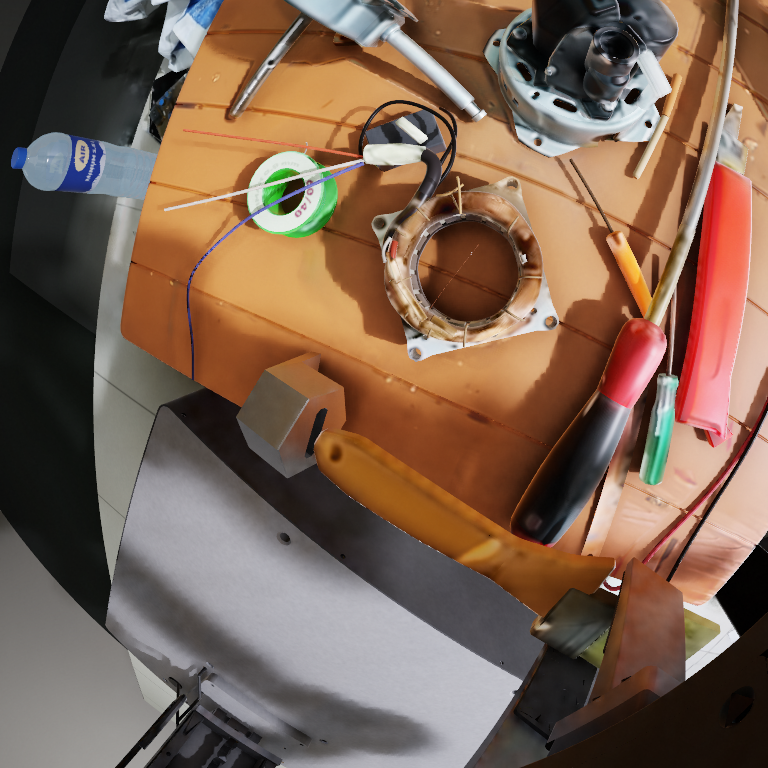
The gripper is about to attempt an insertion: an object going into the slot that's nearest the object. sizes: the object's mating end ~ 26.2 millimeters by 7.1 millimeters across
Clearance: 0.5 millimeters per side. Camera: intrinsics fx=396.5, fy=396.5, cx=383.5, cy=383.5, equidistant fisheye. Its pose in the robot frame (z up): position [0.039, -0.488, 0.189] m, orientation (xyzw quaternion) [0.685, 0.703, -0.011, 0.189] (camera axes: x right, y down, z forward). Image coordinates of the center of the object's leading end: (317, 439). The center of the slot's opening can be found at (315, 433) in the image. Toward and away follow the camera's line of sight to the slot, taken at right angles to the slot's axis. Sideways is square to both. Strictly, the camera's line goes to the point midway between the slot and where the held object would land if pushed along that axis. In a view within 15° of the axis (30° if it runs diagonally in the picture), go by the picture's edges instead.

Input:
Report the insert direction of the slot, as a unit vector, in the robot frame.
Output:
[-0.36, -0.91, -0.23]

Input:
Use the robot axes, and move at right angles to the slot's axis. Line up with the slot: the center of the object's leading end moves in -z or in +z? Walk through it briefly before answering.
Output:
Move down in the image ≈ -1.8 mm, along [0.73, -0.42, 0.54]
Move away from the camera ≈ 13.1 mm, along [0.59, -0.03, -0.81]
z: -1.8 × 0.54 + 13.1 × -0.81 = -11.6 mm
=> -z

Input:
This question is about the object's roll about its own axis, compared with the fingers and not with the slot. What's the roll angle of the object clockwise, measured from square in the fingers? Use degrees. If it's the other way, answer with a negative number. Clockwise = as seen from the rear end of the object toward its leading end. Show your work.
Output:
Across its leading end, its midline runs from (314, 450) to (320, 429)
Square in the fingers, that would run from (314, 450) to (320, 428)
So it's rolled about 1° counterclockwise
=> -1

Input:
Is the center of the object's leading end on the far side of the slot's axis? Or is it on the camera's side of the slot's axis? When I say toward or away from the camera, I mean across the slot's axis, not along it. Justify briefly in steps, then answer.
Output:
Leading end at (317, 439), slot at (315, 433)
Gap along the axis ≈ 8.7 mm
Pushed straight in, it lands at (302, 429)
Its miss has a component of 13.9 px towards the camera
Scale that way ≈ 1.06 px/mm
Offset = 13.9 / 1.06 = 13.1 mm
=> camera's side

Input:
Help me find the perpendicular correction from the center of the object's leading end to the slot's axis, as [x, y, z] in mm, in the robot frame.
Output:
[6.4, 0.4, -11.5]

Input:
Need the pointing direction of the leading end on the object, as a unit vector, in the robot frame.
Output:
[-0.37, -0.90, -0.23]

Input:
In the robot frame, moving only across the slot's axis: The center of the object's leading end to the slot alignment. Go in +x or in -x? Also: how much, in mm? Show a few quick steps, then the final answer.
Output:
Move down in the image ≈ -1.8 mm, along [0.73, -0.42, 0.54]
Move away from the camera ≈ 13.1 mm, along [0.59, -0.03, -0.81]
x: -1.8 × 0.73 + 13.1 × 0.59 = 6.4 mm
=> 6.4 mm +x
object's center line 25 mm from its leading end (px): (365, 473)
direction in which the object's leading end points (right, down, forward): [-0.80, -0.47, 0.37]
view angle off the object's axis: 65°
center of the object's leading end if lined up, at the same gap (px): (330, 443)
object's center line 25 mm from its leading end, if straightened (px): (365, 472)
